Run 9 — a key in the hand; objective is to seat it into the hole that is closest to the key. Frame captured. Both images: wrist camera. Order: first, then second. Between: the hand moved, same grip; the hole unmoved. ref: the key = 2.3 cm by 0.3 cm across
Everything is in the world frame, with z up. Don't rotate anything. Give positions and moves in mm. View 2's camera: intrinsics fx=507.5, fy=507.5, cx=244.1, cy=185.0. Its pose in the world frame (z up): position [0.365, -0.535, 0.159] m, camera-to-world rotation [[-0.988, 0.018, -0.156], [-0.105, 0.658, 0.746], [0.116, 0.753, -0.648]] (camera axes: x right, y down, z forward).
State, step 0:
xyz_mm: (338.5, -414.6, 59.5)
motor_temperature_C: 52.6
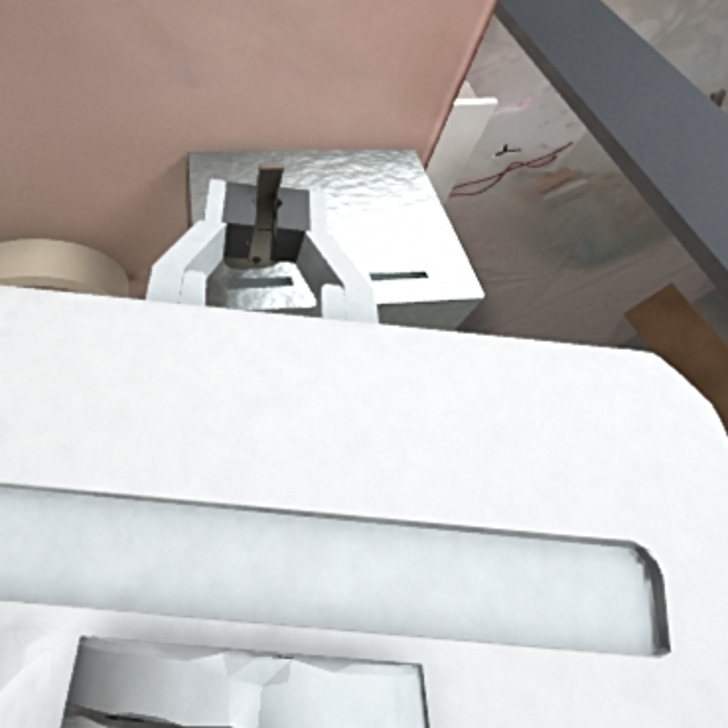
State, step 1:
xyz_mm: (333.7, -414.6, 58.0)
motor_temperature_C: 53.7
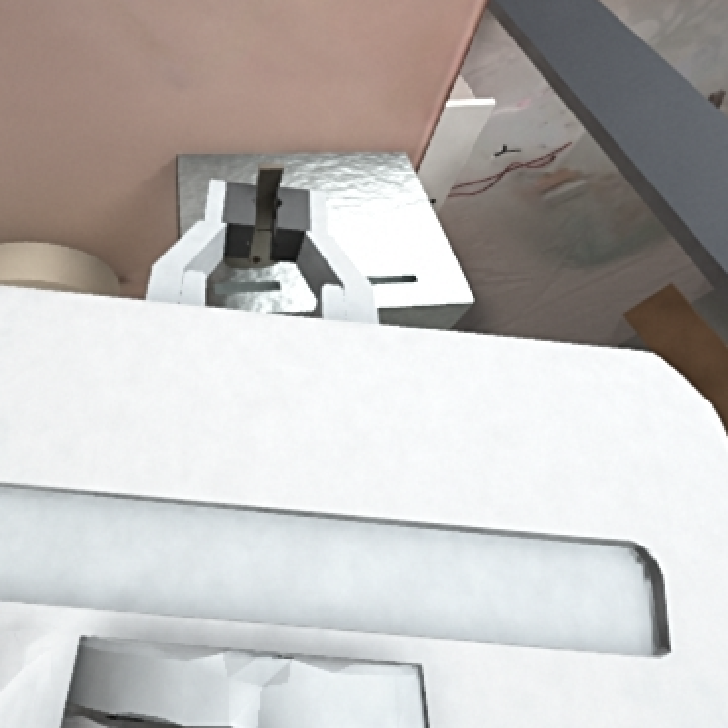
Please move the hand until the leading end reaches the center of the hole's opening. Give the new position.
(336.0, -412.7, 65.7)
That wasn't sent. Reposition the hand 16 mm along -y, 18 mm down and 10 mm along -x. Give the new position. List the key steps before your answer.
Now at (333.7, -414.6, 58.0)
Move by (-10.0, -16.0, -18.0)
x: 333.7 - 10.0 = 323.7
y: -414.6 - 16.0 = -430.6
z: 58.0 - 18.0 = 40.0
Answer: (323.7, -430.6, 40.0)
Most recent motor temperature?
53.7 C
